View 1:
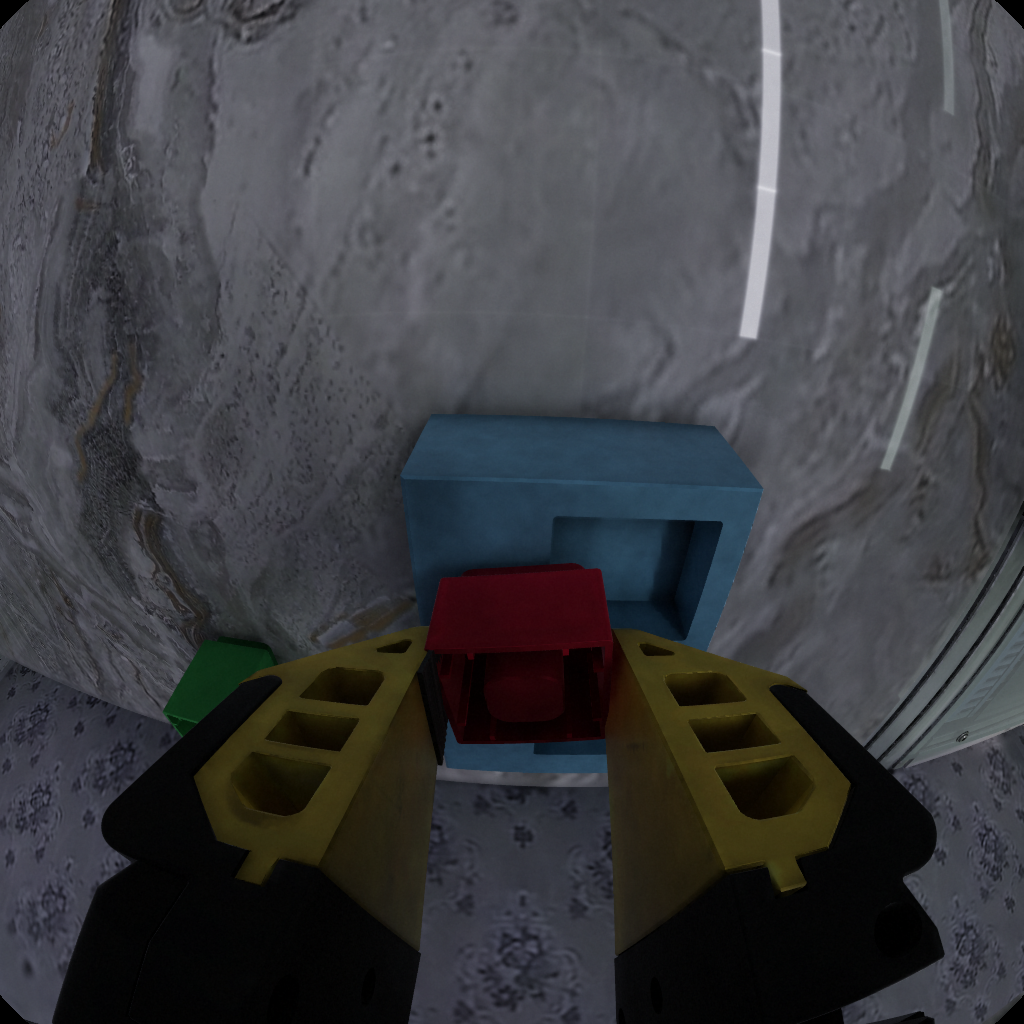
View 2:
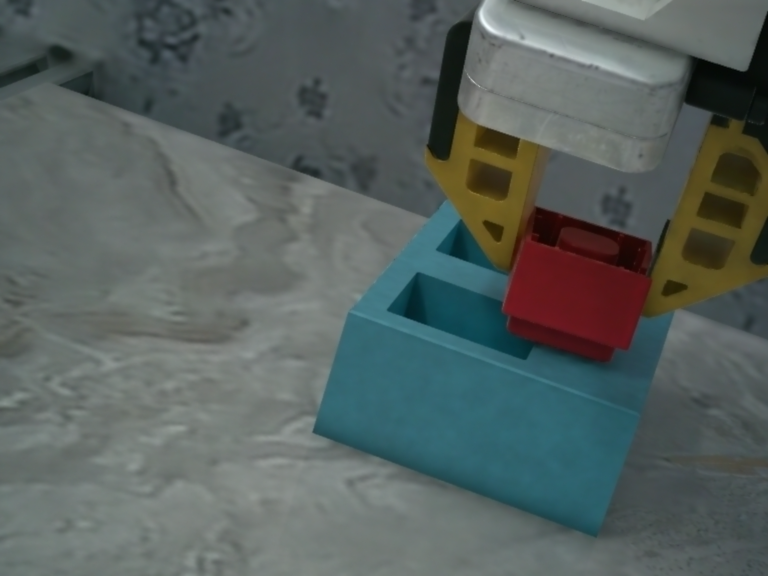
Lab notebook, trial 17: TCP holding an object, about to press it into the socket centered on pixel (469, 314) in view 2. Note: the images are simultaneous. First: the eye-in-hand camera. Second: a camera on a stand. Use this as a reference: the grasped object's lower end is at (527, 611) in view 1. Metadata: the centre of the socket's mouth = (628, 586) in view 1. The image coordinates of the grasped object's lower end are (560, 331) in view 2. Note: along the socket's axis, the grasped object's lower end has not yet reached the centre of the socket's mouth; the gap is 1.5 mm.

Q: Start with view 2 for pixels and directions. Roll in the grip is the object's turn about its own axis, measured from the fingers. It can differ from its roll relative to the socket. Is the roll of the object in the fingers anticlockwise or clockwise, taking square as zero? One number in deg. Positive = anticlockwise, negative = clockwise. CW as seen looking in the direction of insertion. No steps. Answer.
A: 6.5

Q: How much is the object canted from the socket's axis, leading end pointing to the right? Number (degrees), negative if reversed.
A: 0.2

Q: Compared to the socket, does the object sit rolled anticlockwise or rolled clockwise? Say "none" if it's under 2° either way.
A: anticlockwise

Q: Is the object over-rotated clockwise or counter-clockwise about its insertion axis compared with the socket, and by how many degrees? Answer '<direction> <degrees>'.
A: counter-clockwise 6.9

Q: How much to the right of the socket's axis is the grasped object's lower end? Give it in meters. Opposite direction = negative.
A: 0.0224

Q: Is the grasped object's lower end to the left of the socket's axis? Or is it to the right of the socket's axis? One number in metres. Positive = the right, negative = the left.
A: 0.0224

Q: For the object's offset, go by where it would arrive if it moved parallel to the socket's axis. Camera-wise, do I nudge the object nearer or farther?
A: nearer

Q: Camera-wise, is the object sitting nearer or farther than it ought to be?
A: farther
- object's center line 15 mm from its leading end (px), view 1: (526, 663)
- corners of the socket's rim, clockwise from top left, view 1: (553, 515), (724, 521), (685, 640), (543, 640)
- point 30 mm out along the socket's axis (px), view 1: (651, 698)
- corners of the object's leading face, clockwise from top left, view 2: (511, 298), (612, 329), (611, 365), (505, 333)
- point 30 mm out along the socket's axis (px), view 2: (505, 202)
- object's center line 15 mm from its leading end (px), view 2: (578, 276)
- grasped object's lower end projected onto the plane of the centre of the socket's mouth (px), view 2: (558, 336)
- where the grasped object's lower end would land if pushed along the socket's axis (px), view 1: (527, 606)

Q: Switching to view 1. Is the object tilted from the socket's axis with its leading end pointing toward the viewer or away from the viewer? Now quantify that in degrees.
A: toward, 0.1°
